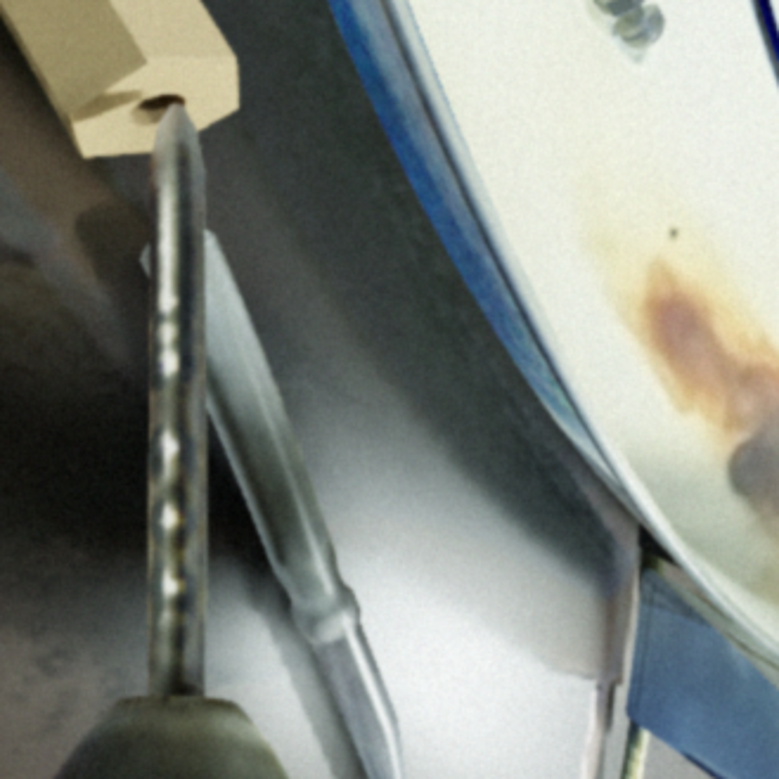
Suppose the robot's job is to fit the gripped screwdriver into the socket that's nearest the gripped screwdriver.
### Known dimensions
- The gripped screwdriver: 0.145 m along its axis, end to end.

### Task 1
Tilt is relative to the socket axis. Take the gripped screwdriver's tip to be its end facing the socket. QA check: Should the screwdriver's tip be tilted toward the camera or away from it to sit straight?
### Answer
The tip should be tilted 12° toward the camera.
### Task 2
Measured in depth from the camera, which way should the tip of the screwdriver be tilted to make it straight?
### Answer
Toward the camera
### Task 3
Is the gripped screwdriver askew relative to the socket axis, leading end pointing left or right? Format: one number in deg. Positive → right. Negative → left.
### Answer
20
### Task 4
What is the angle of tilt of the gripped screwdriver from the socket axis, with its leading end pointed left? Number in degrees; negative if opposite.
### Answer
-20
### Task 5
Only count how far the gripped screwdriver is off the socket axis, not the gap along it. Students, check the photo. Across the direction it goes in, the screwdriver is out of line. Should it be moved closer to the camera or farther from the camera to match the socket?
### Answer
Farther
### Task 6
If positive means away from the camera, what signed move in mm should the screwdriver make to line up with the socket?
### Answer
+4 mm
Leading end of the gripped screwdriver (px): (176, 107)
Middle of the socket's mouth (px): (157, 110)
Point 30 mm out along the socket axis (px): (298, 387)
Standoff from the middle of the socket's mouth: 3 mm
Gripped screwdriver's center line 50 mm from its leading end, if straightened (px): (418, 631)
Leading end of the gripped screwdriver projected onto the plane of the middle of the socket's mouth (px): (164, 85)
